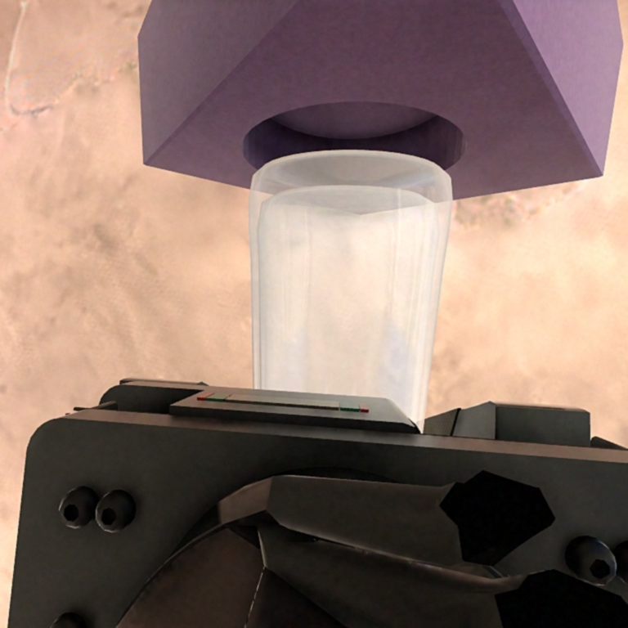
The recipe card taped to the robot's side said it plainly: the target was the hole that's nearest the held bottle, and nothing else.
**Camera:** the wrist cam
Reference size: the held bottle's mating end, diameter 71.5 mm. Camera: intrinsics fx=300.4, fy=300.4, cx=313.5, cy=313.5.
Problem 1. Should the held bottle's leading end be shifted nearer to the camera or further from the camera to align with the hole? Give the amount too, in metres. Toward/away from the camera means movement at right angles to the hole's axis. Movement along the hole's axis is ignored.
0.0035 m nearer
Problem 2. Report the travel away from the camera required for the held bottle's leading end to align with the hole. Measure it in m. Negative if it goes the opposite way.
-0.0035
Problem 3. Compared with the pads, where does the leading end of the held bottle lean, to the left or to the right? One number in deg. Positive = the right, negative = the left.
0
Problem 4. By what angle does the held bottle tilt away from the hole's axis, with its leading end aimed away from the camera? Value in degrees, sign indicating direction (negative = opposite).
-5
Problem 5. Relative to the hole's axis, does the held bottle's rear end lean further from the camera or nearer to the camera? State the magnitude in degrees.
5° further
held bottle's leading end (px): (349, 176)
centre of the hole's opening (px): (349, 160)
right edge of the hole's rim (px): (458, 160)
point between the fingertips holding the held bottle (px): (335, 435)
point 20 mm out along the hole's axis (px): (346, 219)
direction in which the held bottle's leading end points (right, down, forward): [0.03, -0.98, -0.22]
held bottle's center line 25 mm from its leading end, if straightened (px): (345, 247)
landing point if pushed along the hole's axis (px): (349, 164)
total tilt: 5°
